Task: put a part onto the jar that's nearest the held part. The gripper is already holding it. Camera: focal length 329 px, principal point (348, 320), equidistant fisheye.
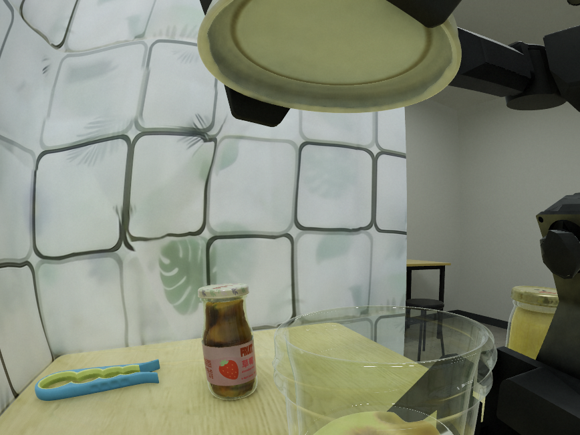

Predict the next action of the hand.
Swing the part's top 4 degrees left and 3 degrees towards the camera, pivoting on its lower end. Move the part 13.1 mm right and 8.0 mm away from the camera. Then push it straight on.
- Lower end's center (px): (327, 62)
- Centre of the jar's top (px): (384, 325)
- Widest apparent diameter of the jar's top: 218 px
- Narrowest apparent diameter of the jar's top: 59 px
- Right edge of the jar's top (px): (487, 325)
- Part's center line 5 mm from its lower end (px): (329, 46)
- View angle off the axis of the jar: 76 degrees
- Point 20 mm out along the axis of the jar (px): (385, 243)

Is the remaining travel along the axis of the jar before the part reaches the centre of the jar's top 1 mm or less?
No
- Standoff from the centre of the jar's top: 63.2 mm
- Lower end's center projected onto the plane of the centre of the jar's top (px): (328, 333)
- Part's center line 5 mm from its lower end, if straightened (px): (327, 46)
